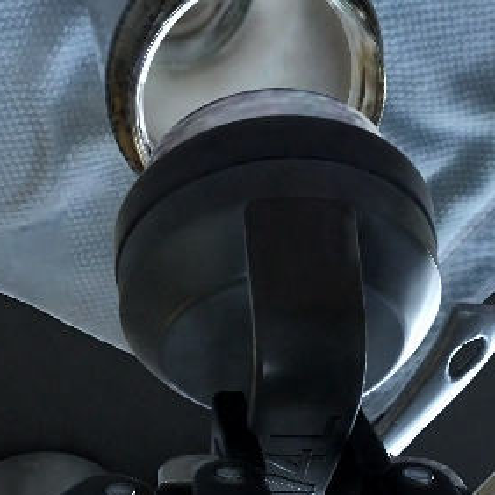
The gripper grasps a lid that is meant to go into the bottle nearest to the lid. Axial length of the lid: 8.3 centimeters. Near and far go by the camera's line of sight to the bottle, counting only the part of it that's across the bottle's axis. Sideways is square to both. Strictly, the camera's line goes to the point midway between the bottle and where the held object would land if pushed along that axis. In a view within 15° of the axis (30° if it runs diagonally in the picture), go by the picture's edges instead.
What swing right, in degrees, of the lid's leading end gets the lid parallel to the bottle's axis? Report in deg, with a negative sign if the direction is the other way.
-16
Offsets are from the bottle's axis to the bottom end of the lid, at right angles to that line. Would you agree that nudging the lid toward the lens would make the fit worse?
No
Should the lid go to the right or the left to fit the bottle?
It should go to the right.
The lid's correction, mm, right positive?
11 mm
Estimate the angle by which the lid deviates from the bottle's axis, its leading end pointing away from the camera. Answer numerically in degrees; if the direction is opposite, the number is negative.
-9
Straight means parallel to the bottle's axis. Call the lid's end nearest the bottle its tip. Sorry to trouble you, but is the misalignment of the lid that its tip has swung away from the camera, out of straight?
No
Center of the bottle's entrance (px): [260, 111]
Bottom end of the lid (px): [266, 199]
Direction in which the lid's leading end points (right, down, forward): [0.00, -0.82, 0.58]
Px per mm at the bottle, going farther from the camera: 3.3
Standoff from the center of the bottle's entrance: 27 mm
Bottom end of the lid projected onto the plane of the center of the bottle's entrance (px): [245, 161]
